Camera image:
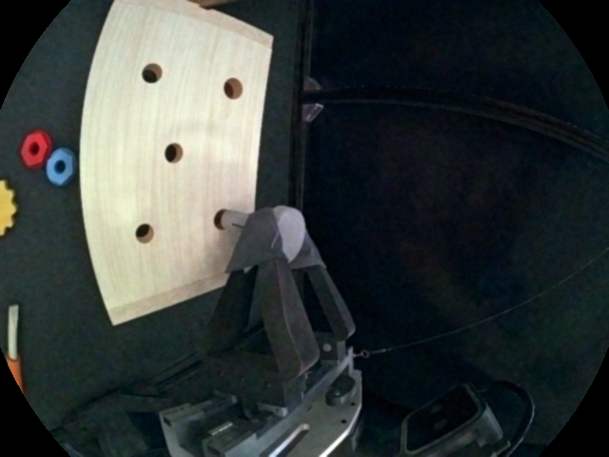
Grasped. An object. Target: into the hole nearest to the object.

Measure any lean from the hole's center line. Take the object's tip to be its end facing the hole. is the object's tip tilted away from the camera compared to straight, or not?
no
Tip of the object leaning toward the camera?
Yes
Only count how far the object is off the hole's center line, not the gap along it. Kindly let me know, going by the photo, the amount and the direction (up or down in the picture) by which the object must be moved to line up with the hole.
Down, 1.6 mm
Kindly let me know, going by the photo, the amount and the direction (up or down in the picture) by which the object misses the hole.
Up, 1.6 mm
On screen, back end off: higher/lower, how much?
Higher, 5°
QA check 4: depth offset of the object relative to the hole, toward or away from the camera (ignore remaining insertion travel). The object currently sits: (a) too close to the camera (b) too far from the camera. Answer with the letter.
b
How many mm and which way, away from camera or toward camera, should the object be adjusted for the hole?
1.6 mm toward the camera.
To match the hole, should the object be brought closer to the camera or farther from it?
Closer
